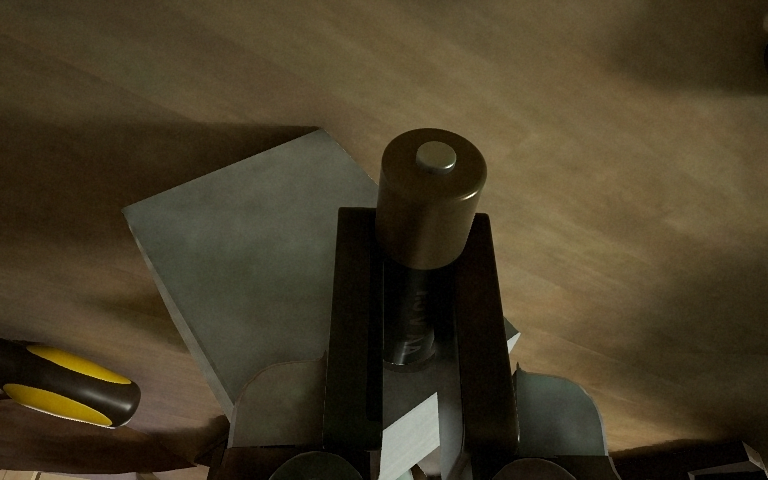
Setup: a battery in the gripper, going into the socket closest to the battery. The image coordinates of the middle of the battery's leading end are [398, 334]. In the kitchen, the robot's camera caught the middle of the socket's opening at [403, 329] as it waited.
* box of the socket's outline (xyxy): [365, 297, 441, 364]
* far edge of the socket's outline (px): [410, 298]
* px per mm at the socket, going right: 4.8
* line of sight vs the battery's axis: 28 deg
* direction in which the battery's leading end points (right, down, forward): [-0.08, 0.61, 0.79]
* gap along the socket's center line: 0.7 mm
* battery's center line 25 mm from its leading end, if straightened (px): [413, 263]
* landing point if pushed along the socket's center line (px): [398, 336]
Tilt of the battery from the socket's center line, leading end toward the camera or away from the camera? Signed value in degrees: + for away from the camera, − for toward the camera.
1
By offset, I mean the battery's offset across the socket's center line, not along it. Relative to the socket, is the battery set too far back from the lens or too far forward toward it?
Too far forward toward the lens, 1.8 mm.
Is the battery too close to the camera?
Yes.
